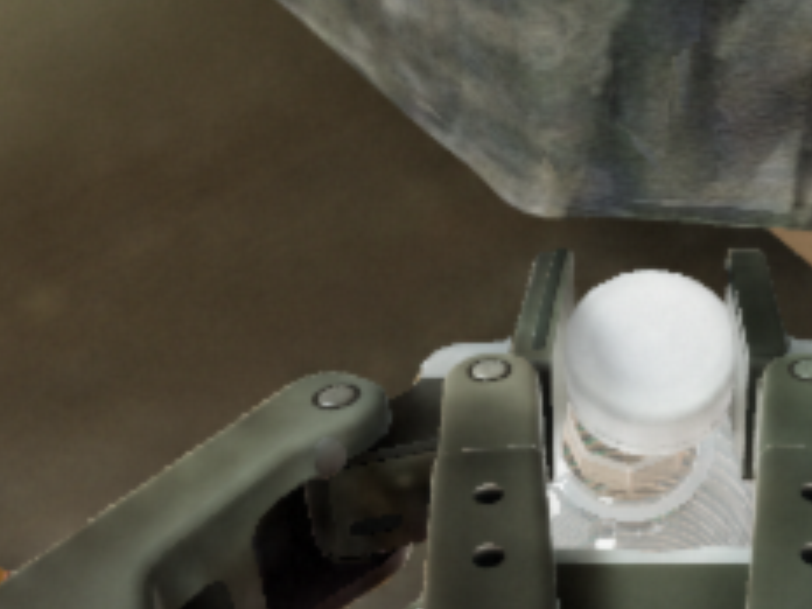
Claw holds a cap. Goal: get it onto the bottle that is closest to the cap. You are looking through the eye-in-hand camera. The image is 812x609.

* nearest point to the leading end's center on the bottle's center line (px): [625, 389]
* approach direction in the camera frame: [0.01, 0.52, 0.85]
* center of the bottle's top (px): [626, 410]
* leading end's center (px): [650, 378]
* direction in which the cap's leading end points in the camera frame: [-0.01, 0.53, 0.85]
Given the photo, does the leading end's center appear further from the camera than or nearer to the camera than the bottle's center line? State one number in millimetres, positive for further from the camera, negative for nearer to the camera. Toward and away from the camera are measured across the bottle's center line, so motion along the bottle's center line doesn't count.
+2.0
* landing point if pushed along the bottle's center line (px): [651, 399]
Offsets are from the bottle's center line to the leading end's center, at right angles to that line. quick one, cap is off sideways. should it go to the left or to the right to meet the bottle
to the left
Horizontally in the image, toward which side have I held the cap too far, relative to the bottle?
The right.
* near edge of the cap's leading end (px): [654, 456]
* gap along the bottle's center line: 7.9 mm
